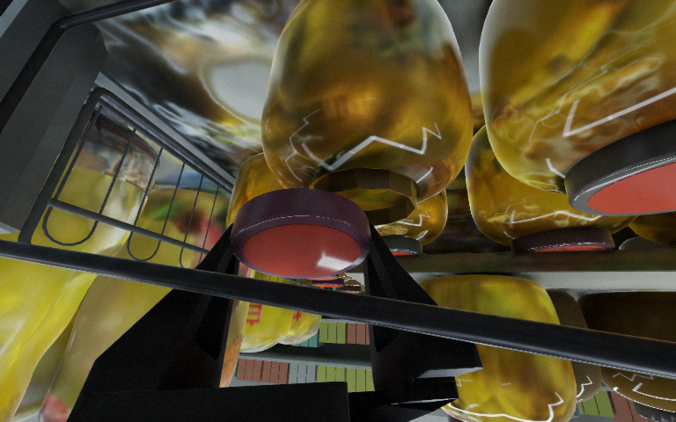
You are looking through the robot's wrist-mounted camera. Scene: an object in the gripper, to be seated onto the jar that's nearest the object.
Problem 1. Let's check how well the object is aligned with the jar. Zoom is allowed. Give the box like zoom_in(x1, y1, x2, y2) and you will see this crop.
zoom_in(130, 0, 520, 390)
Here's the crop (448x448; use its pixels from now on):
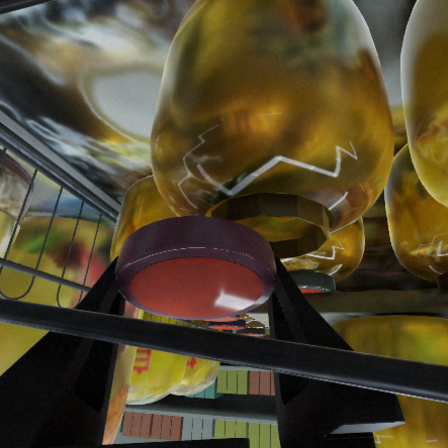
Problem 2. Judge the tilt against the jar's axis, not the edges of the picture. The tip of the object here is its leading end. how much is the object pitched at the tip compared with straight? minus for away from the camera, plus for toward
-14°
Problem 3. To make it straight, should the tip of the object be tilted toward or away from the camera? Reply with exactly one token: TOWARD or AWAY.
TOWARD
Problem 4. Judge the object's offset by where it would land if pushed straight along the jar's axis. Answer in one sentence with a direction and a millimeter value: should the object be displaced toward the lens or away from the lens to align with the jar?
It should be displaced 6.0 mm away from the lens.
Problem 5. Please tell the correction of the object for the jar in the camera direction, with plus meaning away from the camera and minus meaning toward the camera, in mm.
+6.0 mm
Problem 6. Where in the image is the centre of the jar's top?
(268, 241)
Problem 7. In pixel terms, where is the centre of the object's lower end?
(199, 264)
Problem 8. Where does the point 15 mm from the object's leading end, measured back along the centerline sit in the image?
(198, 292)
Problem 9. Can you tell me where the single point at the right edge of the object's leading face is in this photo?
(273, 262)
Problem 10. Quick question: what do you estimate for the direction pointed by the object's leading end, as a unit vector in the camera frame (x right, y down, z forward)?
[-0.05, -0.81, 0.58]
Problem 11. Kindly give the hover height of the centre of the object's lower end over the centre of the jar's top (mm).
15.7 mm
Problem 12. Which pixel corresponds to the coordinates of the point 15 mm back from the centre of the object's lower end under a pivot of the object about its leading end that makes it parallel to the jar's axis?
(196, 295)
